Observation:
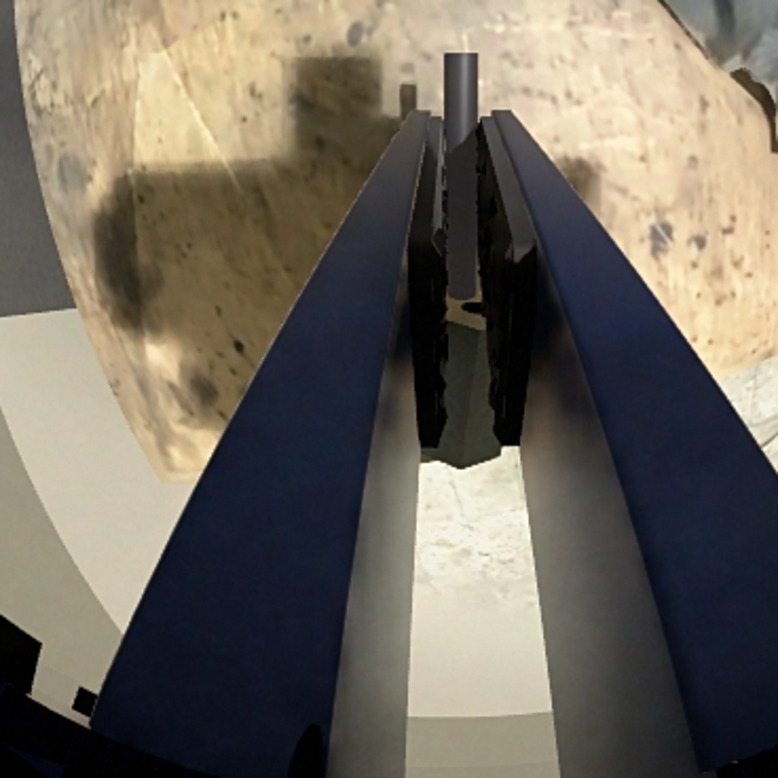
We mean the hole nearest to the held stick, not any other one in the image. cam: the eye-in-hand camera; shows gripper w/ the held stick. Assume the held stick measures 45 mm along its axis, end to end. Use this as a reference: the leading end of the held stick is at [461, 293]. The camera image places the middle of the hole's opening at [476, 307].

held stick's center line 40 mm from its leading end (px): [461, 82]
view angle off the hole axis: 67.3°

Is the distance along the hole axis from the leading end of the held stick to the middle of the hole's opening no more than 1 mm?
no
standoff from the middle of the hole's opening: 4.7 mm
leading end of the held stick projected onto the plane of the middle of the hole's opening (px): [459, 314]

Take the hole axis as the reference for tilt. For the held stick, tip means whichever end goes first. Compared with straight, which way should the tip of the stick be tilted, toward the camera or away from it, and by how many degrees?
Toward the camera, 7.9°

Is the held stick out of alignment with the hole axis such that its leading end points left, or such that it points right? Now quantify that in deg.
right, 5.5°

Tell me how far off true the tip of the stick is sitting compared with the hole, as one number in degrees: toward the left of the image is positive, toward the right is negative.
-5.5°

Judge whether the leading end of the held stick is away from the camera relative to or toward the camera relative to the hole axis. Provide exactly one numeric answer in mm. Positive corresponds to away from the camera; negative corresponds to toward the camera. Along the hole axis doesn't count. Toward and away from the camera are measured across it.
-4.5

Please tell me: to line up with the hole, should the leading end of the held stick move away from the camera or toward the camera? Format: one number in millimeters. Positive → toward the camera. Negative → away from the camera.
-4.5
